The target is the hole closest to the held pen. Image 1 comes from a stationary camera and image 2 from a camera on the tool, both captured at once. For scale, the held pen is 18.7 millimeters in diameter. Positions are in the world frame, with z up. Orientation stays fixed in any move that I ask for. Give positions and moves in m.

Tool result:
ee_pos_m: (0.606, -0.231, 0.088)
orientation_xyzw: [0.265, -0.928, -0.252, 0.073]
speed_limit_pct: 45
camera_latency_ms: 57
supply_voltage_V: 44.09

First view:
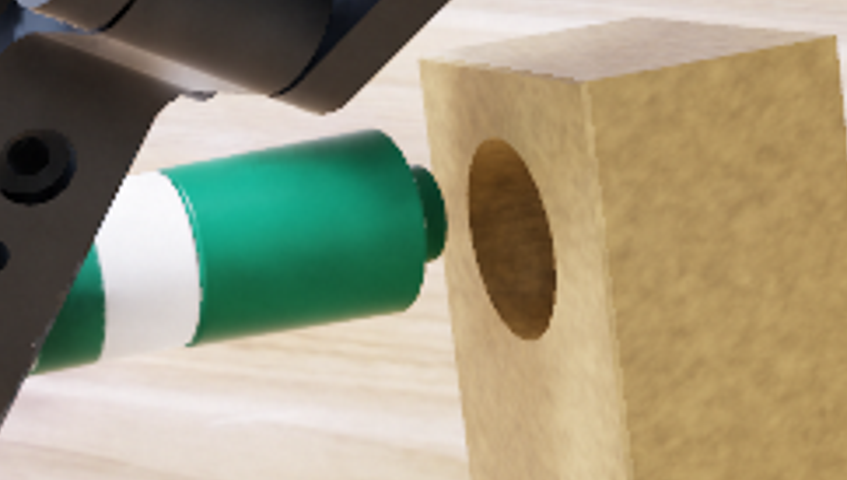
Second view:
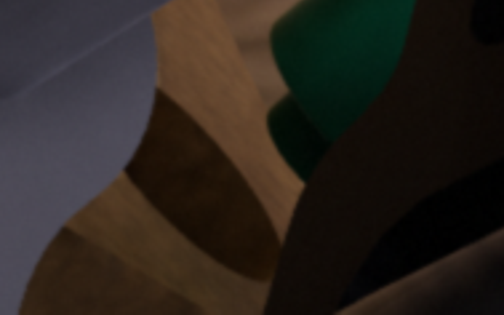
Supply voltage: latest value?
44.09 V
